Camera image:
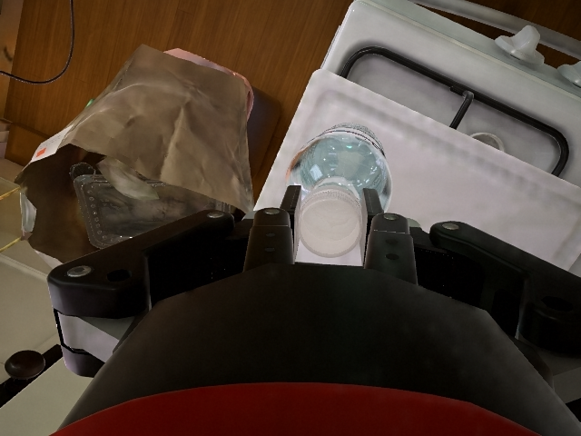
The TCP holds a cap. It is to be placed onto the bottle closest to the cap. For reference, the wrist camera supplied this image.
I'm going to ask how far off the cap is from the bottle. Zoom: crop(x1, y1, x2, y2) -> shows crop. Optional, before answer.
crop(280, 180, 380, 280)
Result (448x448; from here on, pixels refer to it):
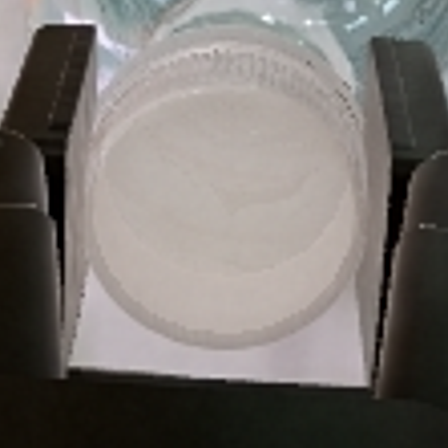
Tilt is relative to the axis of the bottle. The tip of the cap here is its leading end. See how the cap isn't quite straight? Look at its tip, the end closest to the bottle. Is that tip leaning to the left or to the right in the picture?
Left
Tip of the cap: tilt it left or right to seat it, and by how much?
Right by 3°
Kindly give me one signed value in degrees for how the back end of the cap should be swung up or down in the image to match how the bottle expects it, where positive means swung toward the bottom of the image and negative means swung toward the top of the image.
-6°
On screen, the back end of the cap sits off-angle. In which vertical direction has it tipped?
Down
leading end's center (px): [225, 163]
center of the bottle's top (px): [235, 124]
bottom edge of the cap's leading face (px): [222, 296]
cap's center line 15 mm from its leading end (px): [221, 223]
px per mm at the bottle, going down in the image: 9.2
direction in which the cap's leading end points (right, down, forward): [0.11, -0.36, 0.93]
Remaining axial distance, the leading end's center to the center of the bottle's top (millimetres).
Hard to tell when looking along the axis: roughly 4 to 25 mm. A look from the side would settle it.
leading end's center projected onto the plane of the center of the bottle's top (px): [236, 125]
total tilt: 7°
